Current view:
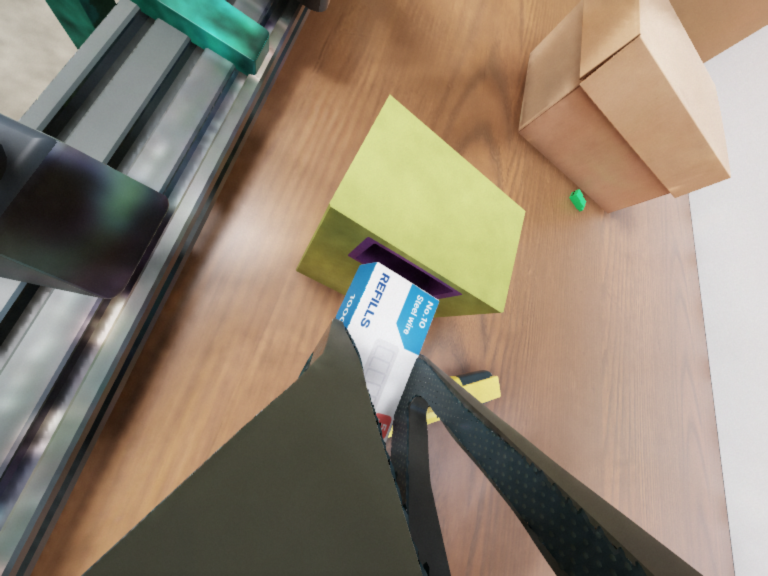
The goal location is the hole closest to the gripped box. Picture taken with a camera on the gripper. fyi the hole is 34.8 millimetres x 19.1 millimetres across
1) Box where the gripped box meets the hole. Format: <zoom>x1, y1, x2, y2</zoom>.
<zoom>330, 190, 510, 370</zoom>
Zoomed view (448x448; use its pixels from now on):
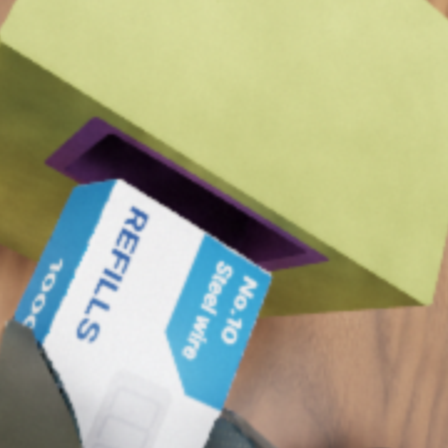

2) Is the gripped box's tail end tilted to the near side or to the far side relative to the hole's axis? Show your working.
If it were straight, the gripped box would be seen about 69° from end-on
It's seen about 75° from end-on
Its tail end leans 75 - 69 = 6° to the far side, so its leading end points to the near side
So: far side

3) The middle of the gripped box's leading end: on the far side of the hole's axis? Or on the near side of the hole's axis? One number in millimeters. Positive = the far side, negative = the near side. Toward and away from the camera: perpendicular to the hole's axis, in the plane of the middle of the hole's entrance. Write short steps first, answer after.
Leading end at (175,230), hole at (183,209)
Gap along the axis ≈ 3.7 mm
Pushed straight in, it lands at (183,209)
Its miss has a component of 0.8 px to the near side
Scale that way ≈ 2.63 px/mm
Offset = 0.8 / 2.63 = 0.3 mm
So: -0.3

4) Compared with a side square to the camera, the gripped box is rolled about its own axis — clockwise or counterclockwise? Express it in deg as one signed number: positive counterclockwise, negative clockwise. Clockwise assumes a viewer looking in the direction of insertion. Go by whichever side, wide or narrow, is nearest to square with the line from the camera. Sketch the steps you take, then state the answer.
Across its leading end, its midline runs from (95,180) to (244,272)
Square to the camera, that would run from (83,191) to (269,269)
So it's rolled about 31° clockwise
So: -31

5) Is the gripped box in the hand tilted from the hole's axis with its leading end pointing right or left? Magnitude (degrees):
right, 2 degrees

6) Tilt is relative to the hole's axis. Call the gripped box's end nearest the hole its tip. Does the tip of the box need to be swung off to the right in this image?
No.

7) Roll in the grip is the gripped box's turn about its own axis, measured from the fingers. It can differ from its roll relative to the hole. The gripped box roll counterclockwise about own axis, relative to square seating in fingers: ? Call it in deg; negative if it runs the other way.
-9

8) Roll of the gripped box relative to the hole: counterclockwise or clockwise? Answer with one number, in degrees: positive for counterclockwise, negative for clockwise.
-8

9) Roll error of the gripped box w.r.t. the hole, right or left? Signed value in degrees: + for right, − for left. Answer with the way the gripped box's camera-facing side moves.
+8

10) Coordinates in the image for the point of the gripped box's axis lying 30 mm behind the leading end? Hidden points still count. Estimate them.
(94,422)

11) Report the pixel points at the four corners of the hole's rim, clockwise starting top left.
(63,169), (111,131), (310,252), (235,267)

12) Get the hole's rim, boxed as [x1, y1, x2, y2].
[63, 131, 310, 267]

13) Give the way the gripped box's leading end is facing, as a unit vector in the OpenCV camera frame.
[0.39, -0.89, 0.22]

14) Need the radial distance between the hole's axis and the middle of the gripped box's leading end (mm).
0.3 mm
